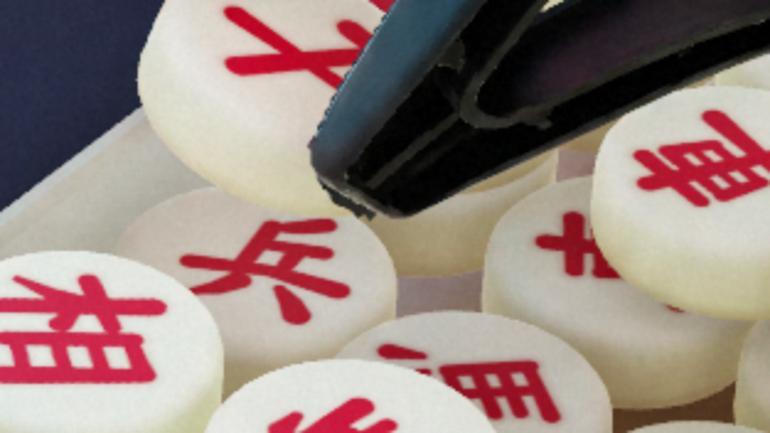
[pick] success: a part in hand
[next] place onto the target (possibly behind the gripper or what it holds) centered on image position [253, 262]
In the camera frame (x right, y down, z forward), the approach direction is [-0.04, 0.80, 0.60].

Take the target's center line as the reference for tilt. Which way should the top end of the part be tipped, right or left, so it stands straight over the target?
It should be tipped left.
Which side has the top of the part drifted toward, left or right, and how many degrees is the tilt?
Right, 16°
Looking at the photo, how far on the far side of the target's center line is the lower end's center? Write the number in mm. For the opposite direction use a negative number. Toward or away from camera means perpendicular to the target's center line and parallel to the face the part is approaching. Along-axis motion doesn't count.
-2
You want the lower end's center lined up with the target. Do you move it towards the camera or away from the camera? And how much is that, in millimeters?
2 mm away
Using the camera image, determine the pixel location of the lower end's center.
(271, 127)
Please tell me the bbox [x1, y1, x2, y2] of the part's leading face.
[133, 32, 408, 226]
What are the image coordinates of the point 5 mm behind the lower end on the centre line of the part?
(290, 85)
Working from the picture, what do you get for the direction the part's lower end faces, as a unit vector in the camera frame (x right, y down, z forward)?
[-0.32, 0.74, 0.58]
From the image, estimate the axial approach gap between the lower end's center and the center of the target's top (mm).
17
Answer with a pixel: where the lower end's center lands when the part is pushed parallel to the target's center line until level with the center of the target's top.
(261, 279)
